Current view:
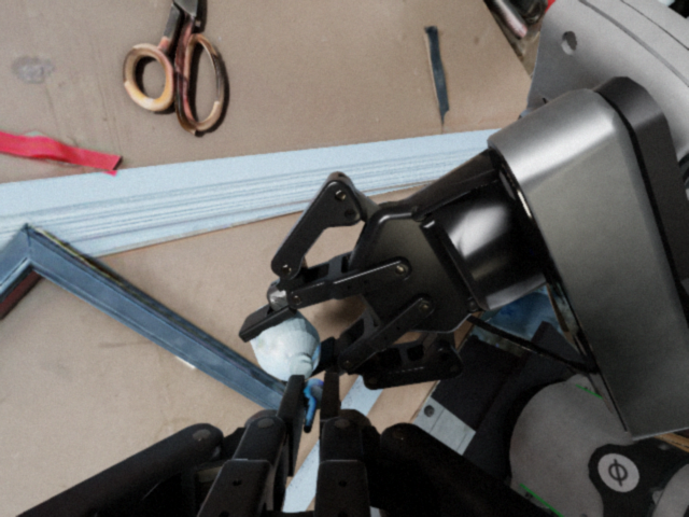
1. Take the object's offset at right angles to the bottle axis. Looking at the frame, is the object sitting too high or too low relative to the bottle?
Too low
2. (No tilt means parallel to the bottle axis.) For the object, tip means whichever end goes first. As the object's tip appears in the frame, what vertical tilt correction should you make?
Tip tilted up
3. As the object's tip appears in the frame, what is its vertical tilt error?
Tip tilted down
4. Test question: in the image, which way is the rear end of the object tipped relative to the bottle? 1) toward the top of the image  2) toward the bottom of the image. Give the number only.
1
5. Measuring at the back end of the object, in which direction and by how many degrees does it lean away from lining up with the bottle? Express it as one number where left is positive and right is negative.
+23°
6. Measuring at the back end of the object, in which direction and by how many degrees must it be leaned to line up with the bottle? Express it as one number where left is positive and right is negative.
-23°
